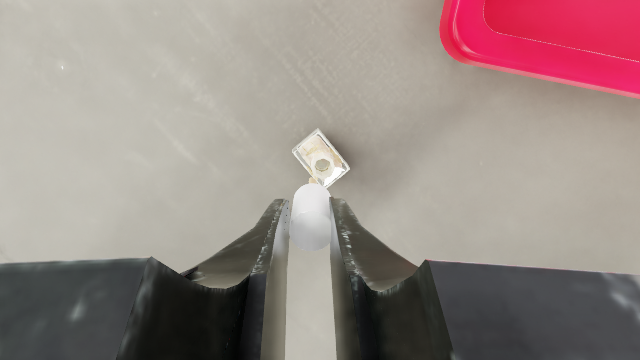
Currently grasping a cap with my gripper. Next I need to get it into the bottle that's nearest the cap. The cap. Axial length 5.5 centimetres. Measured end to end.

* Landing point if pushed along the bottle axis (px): (313, 179)
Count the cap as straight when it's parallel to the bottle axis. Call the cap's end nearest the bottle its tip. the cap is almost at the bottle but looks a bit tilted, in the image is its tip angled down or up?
its tip is angled up.
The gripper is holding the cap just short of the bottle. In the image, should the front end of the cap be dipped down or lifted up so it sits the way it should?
down
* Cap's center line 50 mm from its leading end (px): (311, 225)
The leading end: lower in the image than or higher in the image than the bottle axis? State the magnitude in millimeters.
Lower, 5.7 mm
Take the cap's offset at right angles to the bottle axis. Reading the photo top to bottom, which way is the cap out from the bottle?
Toward the bottom
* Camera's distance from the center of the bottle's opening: 18.4 cm
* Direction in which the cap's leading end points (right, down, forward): [-0.01, -0.31, 0.95]
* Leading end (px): (313, 179)
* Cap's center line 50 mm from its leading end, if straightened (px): (313, 202)
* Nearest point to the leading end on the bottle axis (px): (322, 167)
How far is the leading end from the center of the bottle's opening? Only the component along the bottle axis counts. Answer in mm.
Hard to tell when looking along the axis: roughly 0 to 16 mm. A look from the side would settle it.
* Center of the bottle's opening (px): (322, 167)
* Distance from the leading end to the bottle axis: 7.3 mm
